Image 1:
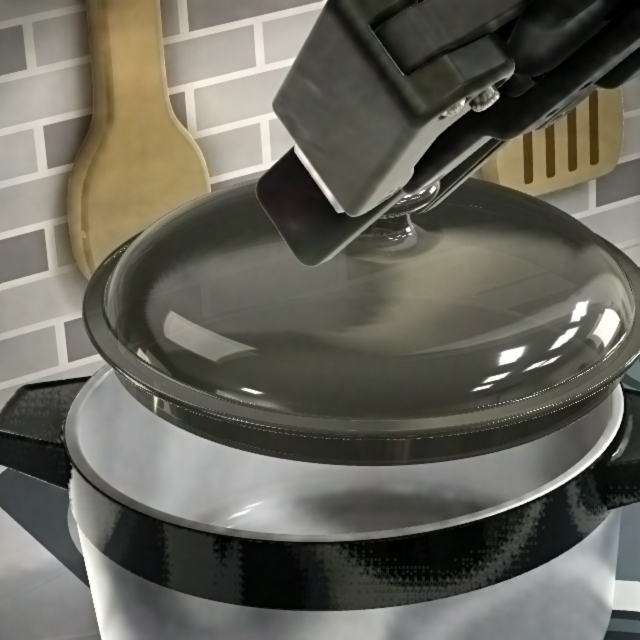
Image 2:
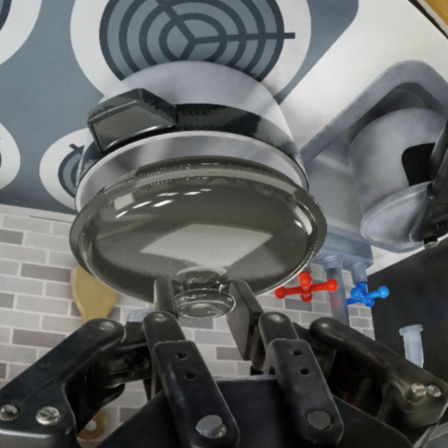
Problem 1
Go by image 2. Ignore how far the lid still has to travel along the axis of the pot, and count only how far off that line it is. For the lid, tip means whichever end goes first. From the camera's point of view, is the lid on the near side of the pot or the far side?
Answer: The near side.
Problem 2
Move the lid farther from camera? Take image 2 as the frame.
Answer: Yes
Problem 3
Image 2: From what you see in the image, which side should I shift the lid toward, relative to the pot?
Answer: The left
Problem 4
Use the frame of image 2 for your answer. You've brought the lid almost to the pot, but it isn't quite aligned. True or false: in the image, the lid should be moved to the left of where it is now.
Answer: True
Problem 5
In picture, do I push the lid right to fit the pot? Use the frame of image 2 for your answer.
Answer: No
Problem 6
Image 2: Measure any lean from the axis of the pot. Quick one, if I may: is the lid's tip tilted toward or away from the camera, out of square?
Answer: Away
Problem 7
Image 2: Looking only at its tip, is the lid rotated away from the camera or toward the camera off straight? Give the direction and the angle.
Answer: Away from the camera, 4°
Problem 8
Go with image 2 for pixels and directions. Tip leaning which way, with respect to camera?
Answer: Away from the camera.
